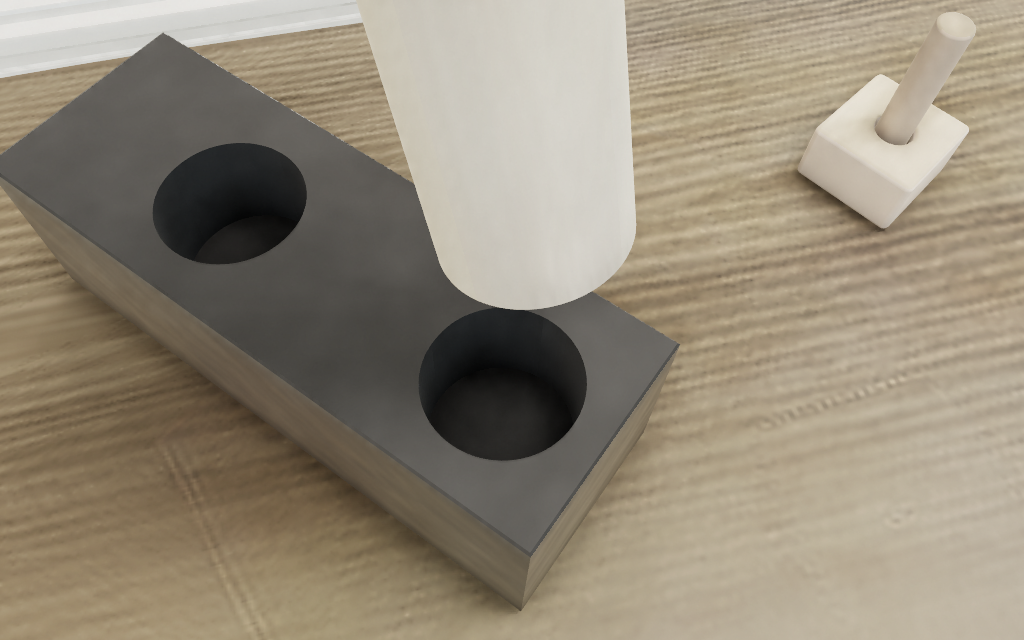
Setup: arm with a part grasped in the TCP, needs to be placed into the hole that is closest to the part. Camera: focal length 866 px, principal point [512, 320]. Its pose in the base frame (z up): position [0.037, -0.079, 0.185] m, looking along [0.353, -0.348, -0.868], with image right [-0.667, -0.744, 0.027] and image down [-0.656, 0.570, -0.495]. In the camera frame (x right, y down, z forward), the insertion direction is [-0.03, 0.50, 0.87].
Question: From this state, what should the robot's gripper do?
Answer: Tilt the part's back end 11° to the right and 7° nearer to the camera, pivoting on its leading end. Move the part 4 mm to the left and 6 mm nearer to the camera. Then slide it straight in.
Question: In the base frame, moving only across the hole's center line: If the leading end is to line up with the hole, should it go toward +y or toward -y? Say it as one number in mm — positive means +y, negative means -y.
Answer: +7
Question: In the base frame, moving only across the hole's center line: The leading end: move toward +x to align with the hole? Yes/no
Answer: no
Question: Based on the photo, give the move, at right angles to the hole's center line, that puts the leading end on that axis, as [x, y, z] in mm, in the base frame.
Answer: [-2.0, 7.2, 0.0]
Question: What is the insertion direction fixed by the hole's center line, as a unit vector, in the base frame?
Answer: [0.00, 0.00, -1.00]
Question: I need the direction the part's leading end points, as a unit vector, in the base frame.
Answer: [-0.23, -0.05, -0.97]
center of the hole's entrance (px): [502, 380]
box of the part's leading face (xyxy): [437, 161, 636, 310]
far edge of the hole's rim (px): [508, 307]
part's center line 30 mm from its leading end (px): [500, 59]
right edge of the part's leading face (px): [636, 224]
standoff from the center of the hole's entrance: 37 mm
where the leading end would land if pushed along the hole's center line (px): [524, 350]
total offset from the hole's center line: 7 mm
